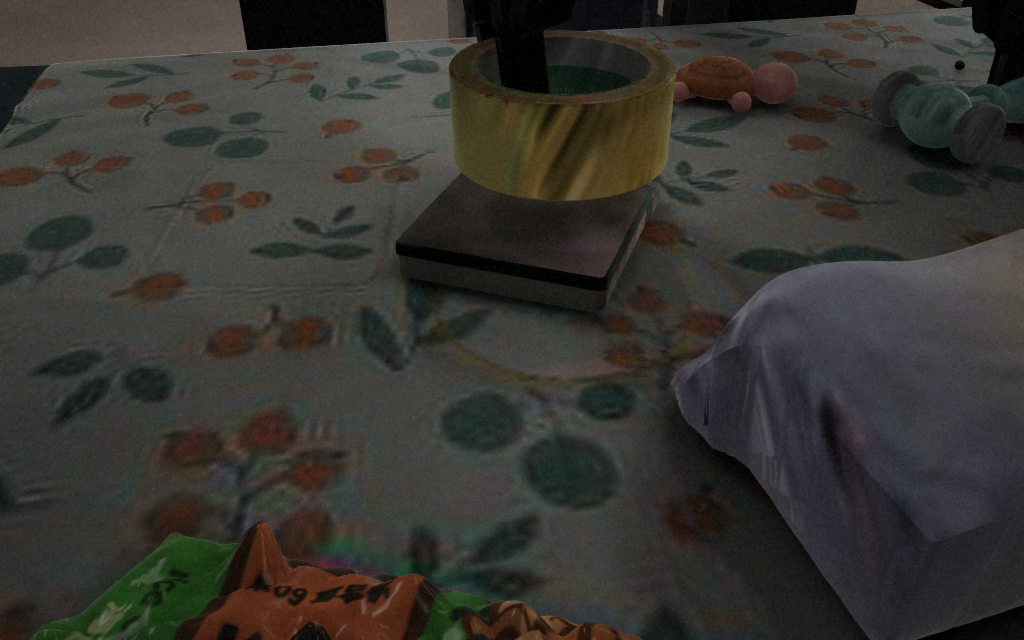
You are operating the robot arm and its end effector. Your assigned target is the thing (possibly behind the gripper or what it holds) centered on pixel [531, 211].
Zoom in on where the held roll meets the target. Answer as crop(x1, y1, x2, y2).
crop(270, 0, 790, 520)
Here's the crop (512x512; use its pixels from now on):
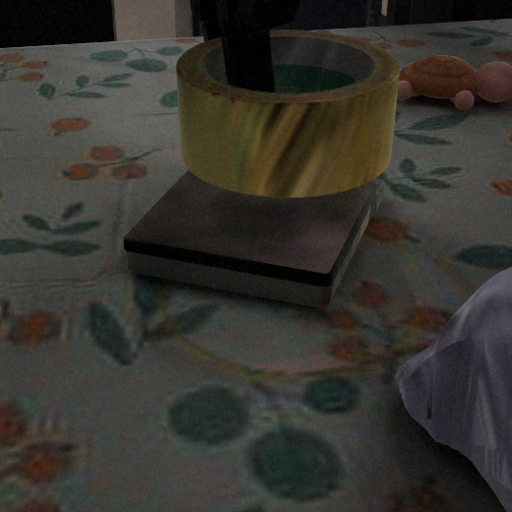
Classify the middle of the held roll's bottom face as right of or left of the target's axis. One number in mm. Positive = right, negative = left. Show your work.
Lower end at (285, 150), target at (257, 208)
Gap along the axis ≈ 23.1 mm
Pushed straight on, it lands at (283, 194)
Its miss has a component of 26.1 px right
Scale that way ≈ 2.06 px/mm
Offset = 26.1 / 2.06 = 12.7 mm
Final answer: 12.7
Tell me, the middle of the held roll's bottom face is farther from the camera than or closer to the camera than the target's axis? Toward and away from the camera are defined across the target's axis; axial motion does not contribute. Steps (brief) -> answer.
Lower end at (285, 150), target at (257, 208)
Gap along the axis ≈ 23.1 mm
Pushed straight on, it lands at (283, 194)
Its miss has a component of 14.4 px farther from the camera
Scale that way ≈ 0.93 px/mm
Offset = 14.4 / 0.93 = 15.5 mm
Final answer: farther
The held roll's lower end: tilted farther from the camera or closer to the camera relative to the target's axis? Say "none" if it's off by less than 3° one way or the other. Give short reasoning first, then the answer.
Lower end at (285, 150)
30 mm back along its center line: (286, 89)
If it were straight, that would be at (287, 89)
The difference has a component of 0.3 px closer to the camera
At about 0.75 px/mm, that's 0.3 / 0.75 = 0.4 mm
Its top leans asin(0.4 / 30) = 1° that way, so its lower end points farther from the camera
Final answer: none
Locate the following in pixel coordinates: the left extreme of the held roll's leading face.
(180, 149)
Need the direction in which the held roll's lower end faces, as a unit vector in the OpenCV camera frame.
[0.01, 0.82, 0.57]
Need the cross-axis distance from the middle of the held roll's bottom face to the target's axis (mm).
20.0 mm
